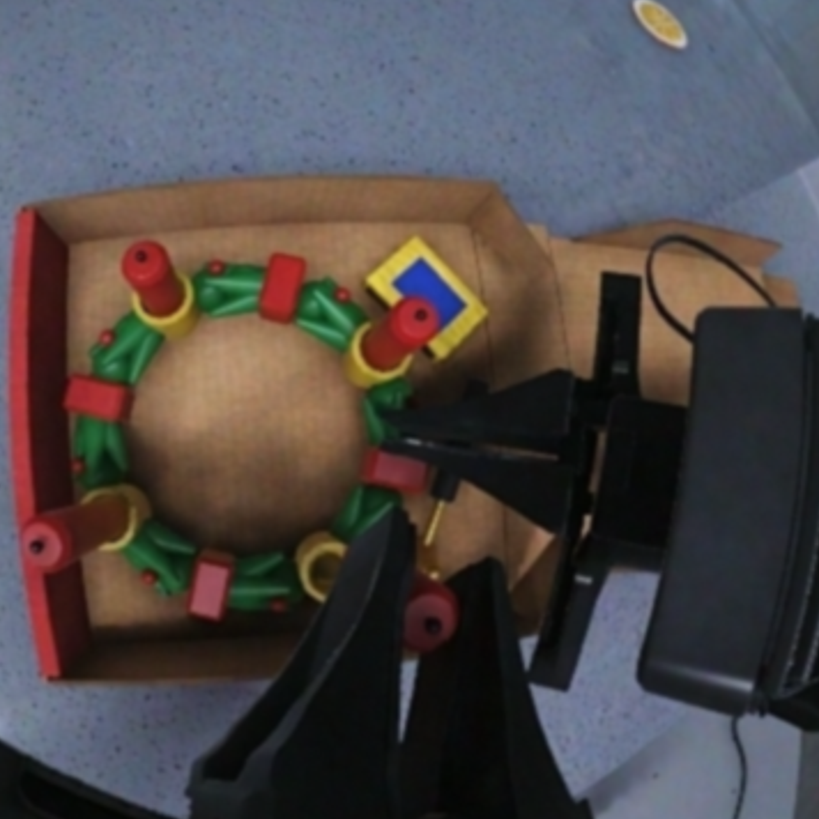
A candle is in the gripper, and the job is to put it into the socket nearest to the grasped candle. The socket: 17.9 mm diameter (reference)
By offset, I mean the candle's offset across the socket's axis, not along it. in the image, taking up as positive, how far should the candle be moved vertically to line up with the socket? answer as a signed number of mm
-9.9 mm
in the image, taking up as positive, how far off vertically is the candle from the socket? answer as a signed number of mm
+9.9 mm
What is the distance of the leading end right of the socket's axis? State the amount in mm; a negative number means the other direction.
5.8
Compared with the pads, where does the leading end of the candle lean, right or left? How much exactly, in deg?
4° right
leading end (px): [359, 558]
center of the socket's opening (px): [332, 572]
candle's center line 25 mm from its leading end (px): [377, 574]
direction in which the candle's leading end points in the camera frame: [-0.14, 0.04, 0.99]
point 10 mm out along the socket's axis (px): [335, 578]
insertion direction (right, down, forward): [-0.12, 0.04, 0.99]
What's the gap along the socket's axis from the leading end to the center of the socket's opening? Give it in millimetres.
Hard to tell when looking along the axis: roughly 11 to 32 mm. A side view would settle it.
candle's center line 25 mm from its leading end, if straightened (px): [375, 574]
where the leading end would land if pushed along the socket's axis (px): [347, 546]
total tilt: 1°
